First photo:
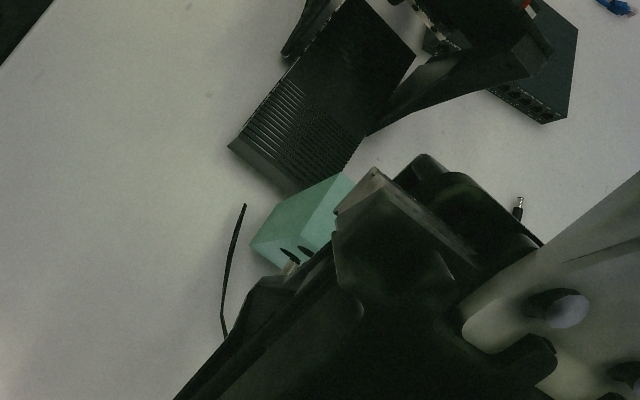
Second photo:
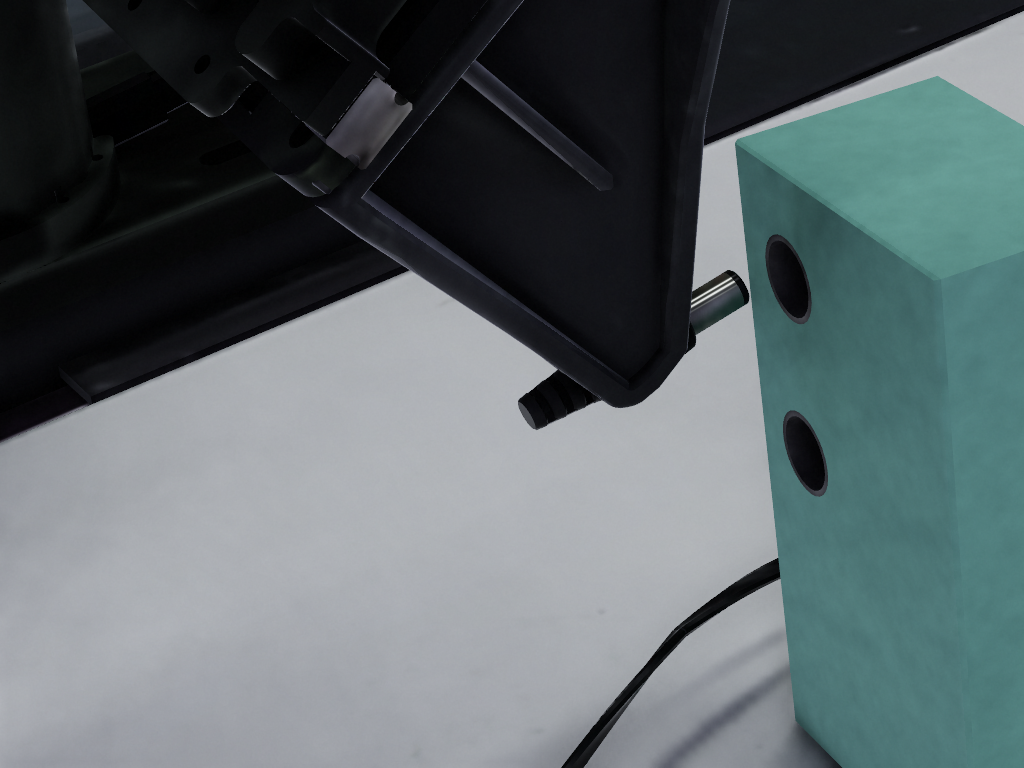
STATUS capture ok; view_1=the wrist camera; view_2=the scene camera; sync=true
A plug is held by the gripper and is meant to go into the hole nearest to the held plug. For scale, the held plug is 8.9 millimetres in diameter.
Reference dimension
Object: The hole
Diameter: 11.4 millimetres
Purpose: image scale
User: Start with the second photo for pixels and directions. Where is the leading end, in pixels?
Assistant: (739, 285)
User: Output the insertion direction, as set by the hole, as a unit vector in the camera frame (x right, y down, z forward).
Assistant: [0.90, -0.30, 0.30]
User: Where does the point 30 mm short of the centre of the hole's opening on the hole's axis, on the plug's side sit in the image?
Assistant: (596, 343)
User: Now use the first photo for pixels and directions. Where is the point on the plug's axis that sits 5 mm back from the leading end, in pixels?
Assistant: (289, 269)
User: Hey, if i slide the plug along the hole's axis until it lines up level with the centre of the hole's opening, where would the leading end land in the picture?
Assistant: (302, 249)
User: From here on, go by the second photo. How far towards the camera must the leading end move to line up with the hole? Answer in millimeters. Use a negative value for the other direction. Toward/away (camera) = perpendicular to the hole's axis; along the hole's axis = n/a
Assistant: +3.6
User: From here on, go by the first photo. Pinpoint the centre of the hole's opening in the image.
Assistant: (309, 253)
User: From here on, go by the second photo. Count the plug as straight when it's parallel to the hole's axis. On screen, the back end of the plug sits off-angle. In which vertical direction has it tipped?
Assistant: Down
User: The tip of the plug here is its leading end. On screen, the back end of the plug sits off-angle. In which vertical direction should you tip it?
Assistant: Up
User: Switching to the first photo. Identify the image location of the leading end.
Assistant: (295, 259)
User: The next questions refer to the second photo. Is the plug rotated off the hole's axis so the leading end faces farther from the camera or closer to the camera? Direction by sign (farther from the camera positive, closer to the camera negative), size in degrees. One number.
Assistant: -4
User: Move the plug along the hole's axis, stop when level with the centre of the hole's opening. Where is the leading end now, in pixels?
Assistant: (775, 273)
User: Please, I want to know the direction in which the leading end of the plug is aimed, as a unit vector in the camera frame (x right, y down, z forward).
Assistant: [0.83, -0.51, 0.23]
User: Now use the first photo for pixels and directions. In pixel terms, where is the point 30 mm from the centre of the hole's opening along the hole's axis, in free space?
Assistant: (272, 312)
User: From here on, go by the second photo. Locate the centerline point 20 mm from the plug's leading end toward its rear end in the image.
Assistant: (622, 357)
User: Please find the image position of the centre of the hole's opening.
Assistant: (788, 279)
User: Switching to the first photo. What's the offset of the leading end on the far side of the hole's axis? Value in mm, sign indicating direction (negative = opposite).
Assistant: -0.4
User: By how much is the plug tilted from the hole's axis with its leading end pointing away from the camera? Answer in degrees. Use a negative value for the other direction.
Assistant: -13
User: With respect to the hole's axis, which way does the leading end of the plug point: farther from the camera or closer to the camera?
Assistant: Closer
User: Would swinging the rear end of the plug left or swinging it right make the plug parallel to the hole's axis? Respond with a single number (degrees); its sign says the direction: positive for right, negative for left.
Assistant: +1
